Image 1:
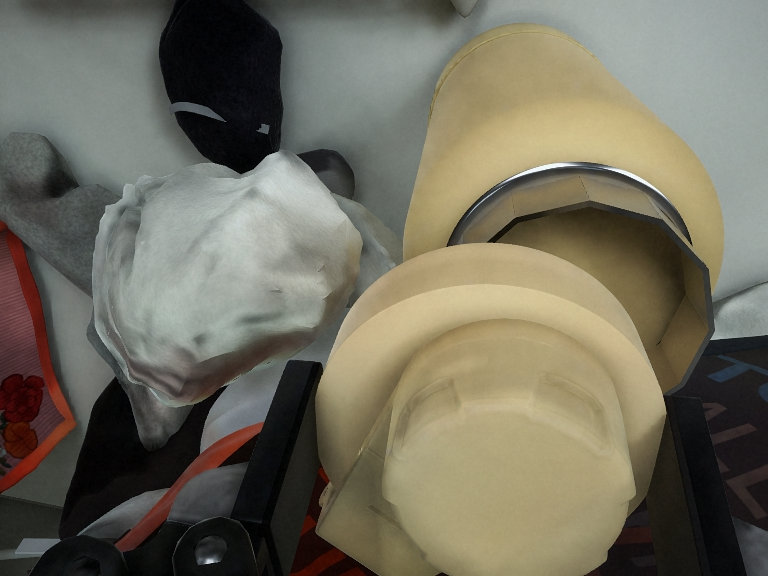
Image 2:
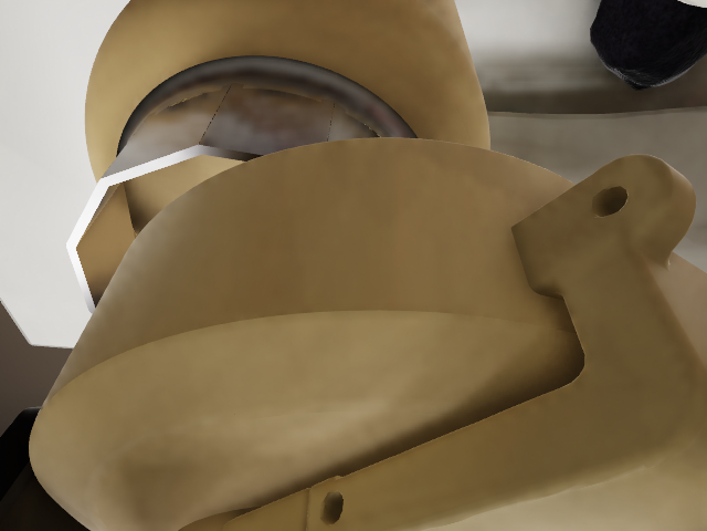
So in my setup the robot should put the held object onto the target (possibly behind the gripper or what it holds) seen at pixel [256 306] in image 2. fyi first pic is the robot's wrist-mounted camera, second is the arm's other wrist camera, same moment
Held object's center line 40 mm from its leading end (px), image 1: (482, 518)
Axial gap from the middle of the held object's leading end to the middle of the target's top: 17 mm
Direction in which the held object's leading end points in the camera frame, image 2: [0.04, -0.70, 0.72]
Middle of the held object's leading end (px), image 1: (483, 384)
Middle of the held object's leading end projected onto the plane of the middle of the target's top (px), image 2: (380, 277)
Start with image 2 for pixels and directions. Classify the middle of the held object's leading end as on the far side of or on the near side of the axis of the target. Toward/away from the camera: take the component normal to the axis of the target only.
Near side
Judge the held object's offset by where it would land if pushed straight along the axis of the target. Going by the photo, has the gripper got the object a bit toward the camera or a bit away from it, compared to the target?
A bit toward the camera, 12 mm.
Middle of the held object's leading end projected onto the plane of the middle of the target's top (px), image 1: (482, 344)
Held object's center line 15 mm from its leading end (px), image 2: (377, 477)
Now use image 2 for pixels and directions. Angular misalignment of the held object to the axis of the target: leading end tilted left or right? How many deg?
Left, 1 deg
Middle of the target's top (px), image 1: (576, 326)
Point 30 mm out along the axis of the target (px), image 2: (210, 480)
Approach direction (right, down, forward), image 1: [0.12, -0.45, 0.89]
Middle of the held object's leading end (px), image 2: (378, 365)
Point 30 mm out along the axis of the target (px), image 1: (597, 401)
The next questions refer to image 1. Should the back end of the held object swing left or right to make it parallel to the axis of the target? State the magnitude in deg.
Right, 1 deg
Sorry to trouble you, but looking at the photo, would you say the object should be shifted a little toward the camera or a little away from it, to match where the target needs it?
toward
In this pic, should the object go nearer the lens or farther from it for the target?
Nearer
